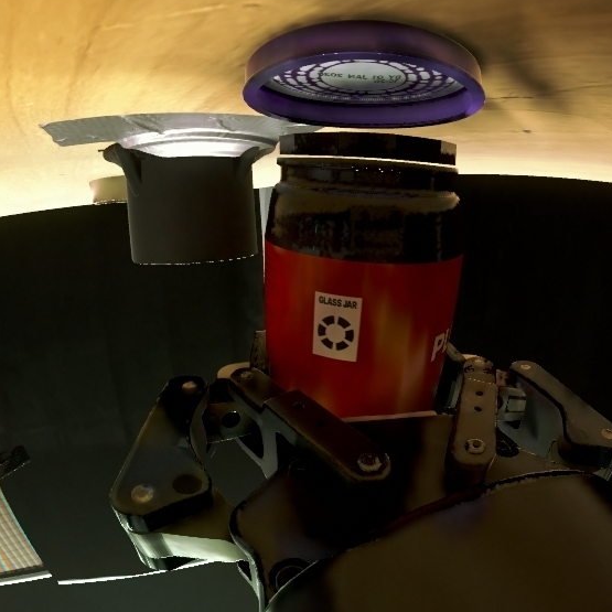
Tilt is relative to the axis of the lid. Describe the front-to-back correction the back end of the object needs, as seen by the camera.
Leaning toward the camera
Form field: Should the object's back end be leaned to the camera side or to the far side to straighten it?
The back end should be leaned 8° to the camera side.
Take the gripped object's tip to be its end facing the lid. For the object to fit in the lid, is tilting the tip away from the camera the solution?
Yes
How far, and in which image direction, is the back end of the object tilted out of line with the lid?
2° to the left
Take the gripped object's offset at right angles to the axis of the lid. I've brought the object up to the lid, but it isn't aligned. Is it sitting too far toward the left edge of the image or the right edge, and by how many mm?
The right edge, 0.9 mm
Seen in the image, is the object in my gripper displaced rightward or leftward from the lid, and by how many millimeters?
Rightward, 0.9 mm
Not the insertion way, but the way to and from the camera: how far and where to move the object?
24.1 mm closer to the camera
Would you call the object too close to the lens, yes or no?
No
